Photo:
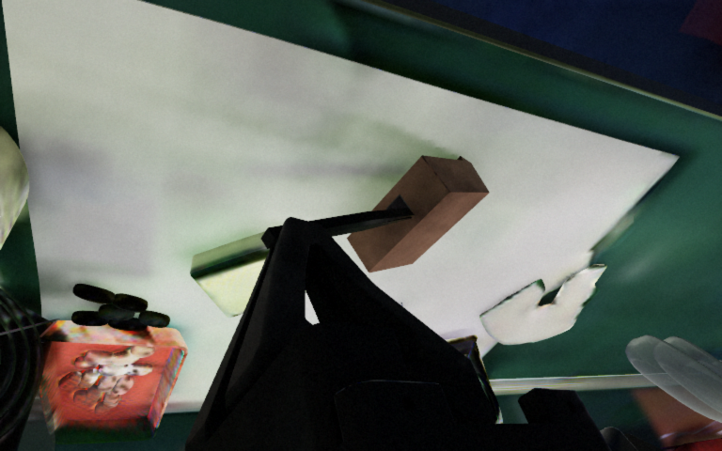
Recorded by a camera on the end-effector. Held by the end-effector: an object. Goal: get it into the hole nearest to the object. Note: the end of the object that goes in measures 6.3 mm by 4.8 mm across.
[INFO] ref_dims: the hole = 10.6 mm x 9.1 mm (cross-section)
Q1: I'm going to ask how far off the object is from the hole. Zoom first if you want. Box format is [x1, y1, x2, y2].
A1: [380, 160, 480, 260]
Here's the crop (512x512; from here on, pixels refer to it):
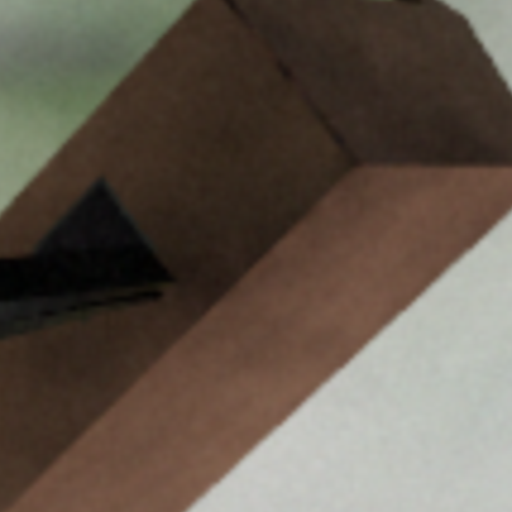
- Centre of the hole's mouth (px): (92, 249)
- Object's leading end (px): (153, 272)
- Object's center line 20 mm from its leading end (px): (37, 292)
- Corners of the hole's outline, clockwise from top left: (100, 181), (150, 249), (84, 317), (37, 249)
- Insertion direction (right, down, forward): [0.63, -0.05, 0.77]
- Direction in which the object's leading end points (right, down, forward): [0.62, -0.12, 0.78]
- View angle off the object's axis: 33°
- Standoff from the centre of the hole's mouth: 1.7 mm
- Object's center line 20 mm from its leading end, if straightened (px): (34, 278)
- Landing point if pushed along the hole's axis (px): (162, 271)
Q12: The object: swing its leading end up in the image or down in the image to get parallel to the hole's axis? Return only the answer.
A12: Down
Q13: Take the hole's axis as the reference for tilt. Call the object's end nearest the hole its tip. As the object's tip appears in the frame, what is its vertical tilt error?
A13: Tip tilted up
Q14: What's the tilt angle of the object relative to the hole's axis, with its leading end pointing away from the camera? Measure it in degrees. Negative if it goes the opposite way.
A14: 1
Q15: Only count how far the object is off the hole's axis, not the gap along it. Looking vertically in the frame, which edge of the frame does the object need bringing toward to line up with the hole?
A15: The top edge
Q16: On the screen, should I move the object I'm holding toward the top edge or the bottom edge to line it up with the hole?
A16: top
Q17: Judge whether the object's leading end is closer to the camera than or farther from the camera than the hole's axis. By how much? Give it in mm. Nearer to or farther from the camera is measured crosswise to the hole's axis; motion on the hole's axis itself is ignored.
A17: Closer, 8.4 mm
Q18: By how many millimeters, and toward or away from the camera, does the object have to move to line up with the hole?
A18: 8.4 mm away from the camera.
